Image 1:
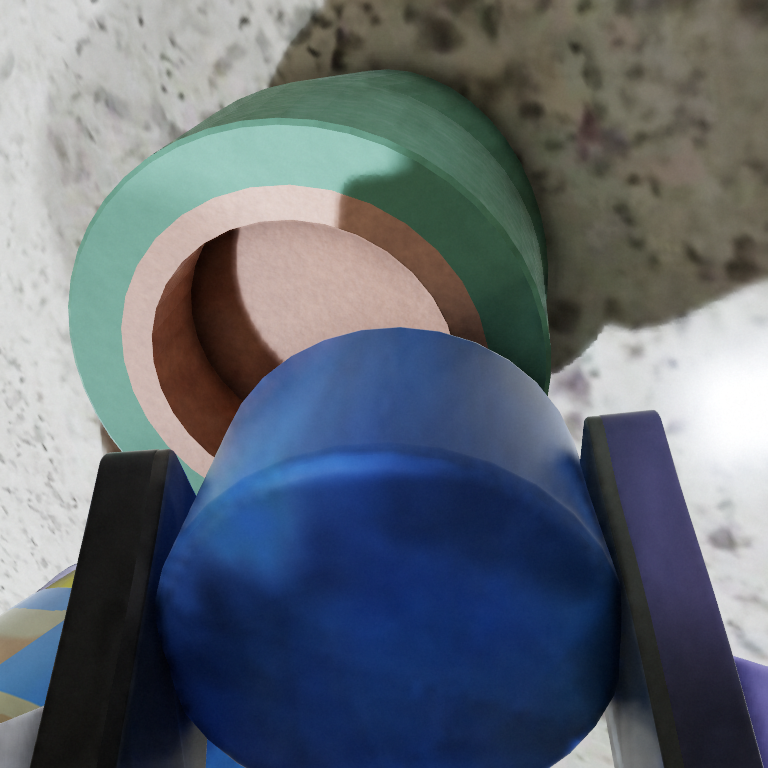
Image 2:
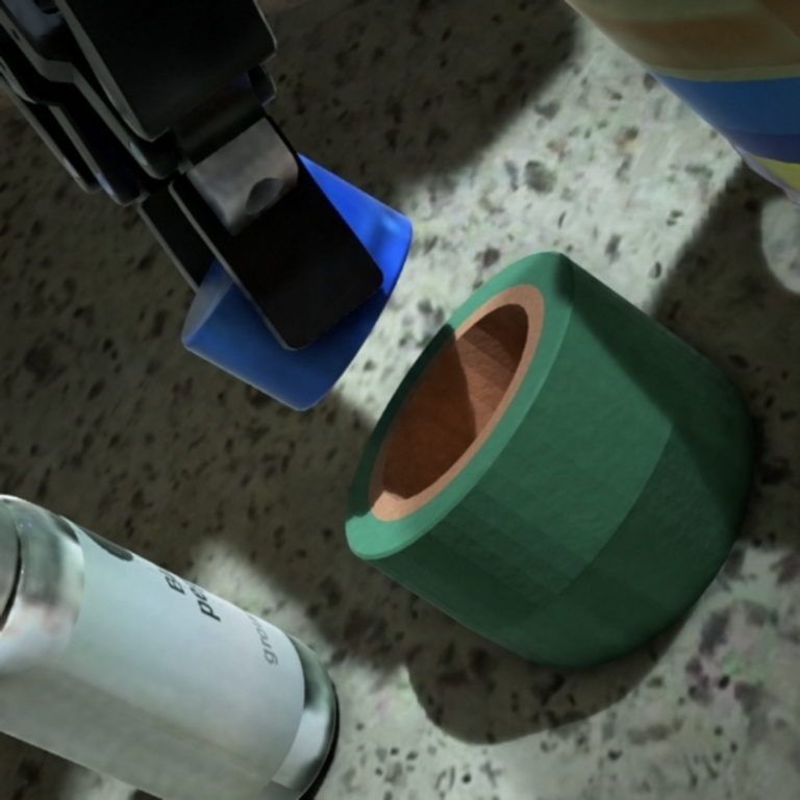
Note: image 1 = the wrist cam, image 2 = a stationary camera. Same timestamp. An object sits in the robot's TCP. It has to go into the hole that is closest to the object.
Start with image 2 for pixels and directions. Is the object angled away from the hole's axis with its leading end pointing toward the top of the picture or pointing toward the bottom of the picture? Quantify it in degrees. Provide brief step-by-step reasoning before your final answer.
Leading end at [357, 316]
10 mm back along its center line: [311, 290]
If it were straight, that would be at [314, 287]
The difference has a component of 4.2 px toward the bottom of the picture
At about 5.32 px/mm, that's 4.2 / 5.32 = 0.8 mm
Its tail end leans asin(0.8 / 10) = 5° that way, so its leading end points toward the top of the picture
=> Up, 5°
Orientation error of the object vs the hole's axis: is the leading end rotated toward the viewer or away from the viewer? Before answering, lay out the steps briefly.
If it were straight, the object would be seen about 74° from end-on
It's seen about 78° from end-on
Its tail end leans 78 - 74 = 4° away from the viewer, so its leading end points toward the viewer
=> Toward
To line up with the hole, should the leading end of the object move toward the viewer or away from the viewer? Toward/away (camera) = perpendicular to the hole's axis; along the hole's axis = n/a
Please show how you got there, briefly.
Image 2: leading end at [357, 316], hole at [454, 401]
Image 1: leading end at [398, 489], hole at [302, 370]
Let g be the gap along the axis, d the offset away from image 2's camera, and s the offset downward in image 2
s ≈ -2.7 mm
In image 2 it looks 24.1 mm out along the axis: 0.94 g + 0.33 d = 24.1
In image 1 it looks 15.9 mm across the axis (right is positive): 0.94 d - 0.35 s = 15.9
Solving: g = 20.1 mm, d = 15.9 mm
=> Toward
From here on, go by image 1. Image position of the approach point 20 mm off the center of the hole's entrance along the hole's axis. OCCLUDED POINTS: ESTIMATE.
[264, 453]
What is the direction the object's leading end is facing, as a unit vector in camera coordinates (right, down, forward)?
[0.05, -0.44, 0.90]
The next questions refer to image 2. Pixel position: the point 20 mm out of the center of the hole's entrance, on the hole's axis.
[368, 342]
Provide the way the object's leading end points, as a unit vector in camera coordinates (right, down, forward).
[0.85, 0.48, 0.23]
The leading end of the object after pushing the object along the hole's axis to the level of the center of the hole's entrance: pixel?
[439, 373]
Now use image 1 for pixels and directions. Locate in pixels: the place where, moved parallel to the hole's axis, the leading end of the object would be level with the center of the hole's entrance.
[415, 401]
